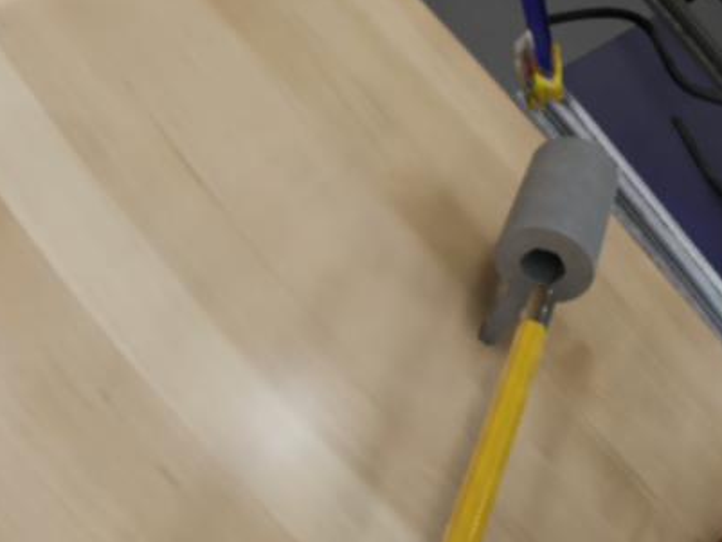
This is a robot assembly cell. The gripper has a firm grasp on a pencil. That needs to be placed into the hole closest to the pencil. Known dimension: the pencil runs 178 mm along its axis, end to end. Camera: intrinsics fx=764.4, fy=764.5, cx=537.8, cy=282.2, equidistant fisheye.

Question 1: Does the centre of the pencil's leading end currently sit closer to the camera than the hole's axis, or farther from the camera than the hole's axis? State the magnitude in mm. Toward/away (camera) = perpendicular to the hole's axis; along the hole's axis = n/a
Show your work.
Leading end at (545, 291), hole at (543, 266)
Gap along the axis ≈ 11.0 mm
Pushed straight in, it lands at (554, 264)
Its miss has a component of 5.7 px closer to the camera
Scale that way ≈ 2.51 px/mm
Offset = 5.7 / 2.51 = 2.3 mm
Answer: Closer, 2.3 mm

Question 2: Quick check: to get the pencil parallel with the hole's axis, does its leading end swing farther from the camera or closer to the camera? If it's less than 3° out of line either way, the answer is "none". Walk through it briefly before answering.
If it were straight, the pencil would be seen about 47° from end-on
It's seen about 46° from end-on
Its tail end leans 47 - 46 = 1° closer to the camera, so its leading end points farther from the camera
Answer: none

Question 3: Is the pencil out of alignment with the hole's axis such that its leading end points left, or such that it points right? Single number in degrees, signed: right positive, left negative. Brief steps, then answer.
Leading end at (545, 291)
50 mm back along its center line: (495, 439)
If it were straight, that would be at (497, 442)
The difference has a component of 2.3 px left
At about 4.37 px/mm, that's 2.3 / 4.37 = 0.5 mm
Its tail end leans asin(0.5 / 50) = 1° that way, so its leading end points right
Answer: 1

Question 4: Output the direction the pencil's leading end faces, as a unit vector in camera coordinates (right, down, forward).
[0.23, -0.67, 0.71]
